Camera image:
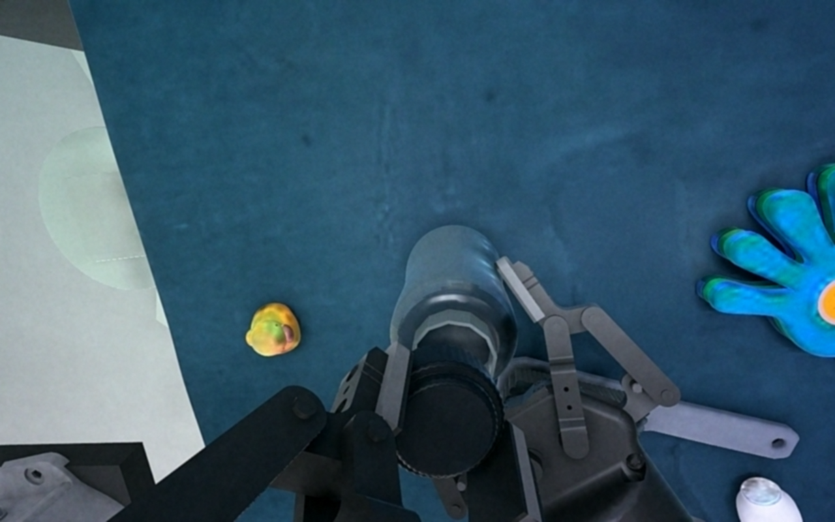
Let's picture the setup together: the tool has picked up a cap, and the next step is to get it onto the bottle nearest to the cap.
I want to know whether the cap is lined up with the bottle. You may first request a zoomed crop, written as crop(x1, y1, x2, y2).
crop(350, 250, 570, 470)
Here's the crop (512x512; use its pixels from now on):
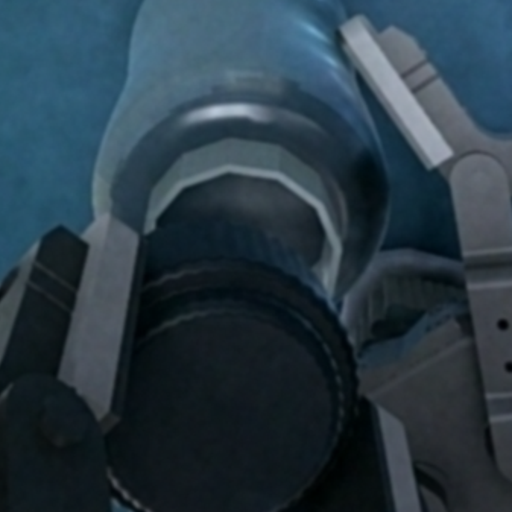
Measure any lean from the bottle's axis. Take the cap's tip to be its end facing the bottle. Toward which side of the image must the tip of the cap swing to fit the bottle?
Right
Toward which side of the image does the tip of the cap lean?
Left
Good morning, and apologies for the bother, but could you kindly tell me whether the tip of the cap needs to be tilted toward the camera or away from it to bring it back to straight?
Toward
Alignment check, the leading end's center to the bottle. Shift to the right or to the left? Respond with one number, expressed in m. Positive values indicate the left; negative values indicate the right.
-0.005
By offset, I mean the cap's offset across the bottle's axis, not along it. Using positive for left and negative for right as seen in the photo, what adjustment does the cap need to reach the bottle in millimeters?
-5 mm
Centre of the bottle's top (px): (238, 257)
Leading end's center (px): (200, 347)
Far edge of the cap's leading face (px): (197, 471)
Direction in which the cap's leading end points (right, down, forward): [-0.08, -0.18, 0.98]
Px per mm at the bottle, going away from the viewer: 5.0
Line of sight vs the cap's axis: 29°
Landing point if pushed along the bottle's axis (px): (208, 253)
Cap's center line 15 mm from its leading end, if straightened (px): (195, 410)
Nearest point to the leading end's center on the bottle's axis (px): (236, 351)
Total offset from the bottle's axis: 0.005 m
